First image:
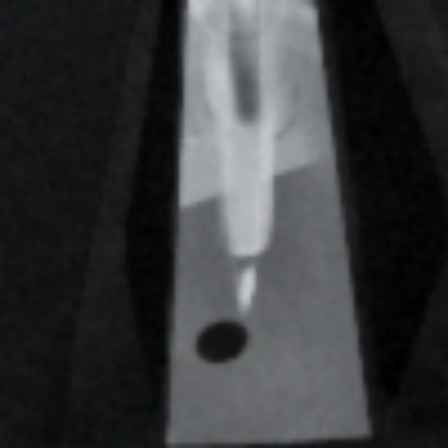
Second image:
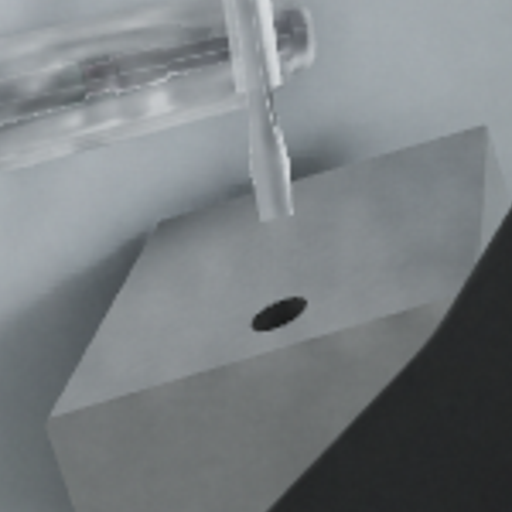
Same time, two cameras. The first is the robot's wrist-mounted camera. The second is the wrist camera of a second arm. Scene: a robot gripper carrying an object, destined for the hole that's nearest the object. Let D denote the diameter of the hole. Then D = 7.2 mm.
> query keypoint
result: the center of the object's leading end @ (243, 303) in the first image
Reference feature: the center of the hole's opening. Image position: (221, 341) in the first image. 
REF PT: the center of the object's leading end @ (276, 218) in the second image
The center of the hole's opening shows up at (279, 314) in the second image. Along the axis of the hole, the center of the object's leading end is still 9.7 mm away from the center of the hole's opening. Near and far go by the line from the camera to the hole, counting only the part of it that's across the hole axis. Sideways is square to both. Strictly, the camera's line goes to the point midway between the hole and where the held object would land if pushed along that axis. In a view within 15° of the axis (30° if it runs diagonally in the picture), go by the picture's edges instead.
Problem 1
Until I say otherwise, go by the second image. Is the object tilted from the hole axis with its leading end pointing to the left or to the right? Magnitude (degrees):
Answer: 10 degrees left
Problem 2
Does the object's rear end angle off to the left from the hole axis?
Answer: no
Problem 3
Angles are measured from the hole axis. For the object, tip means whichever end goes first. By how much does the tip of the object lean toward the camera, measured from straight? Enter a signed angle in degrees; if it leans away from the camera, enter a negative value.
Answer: 17°
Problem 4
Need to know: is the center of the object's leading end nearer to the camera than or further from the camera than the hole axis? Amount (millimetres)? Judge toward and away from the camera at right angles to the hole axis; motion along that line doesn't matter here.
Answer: 6 mm further
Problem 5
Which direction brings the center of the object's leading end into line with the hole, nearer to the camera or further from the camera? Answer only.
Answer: nearer
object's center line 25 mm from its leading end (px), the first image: (244, 199)
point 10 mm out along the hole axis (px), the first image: (193, 308)
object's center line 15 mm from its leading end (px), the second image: (260, 102)
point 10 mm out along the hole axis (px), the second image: (255, 242)
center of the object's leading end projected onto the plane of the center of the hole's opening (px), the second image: (298, 285)
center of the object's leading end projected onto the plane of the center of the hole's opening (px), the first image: (269, 336)
